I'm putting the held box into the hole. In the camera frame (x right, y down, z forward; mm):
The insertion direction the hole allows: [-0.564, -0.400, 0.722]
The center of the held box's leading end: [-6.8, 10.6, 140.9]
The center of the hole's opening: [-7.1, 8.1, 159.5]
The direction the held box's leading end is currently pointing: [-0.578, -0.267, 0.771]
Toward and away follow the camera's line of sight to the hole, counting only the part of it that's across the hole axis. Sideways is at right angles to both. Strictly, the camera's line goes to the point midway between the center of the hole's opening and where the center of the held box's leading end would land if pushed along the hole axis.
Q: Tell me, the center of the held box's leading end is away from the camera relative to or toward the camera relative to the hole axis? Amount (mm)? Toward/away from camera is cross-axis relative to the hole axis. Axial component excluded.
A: Toward, 11 mm
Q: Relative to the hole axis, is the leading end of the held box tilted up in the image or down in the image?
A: Down
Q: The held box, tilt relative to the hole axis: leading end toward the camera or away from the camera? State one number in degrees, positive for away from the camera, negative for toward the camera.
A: +5
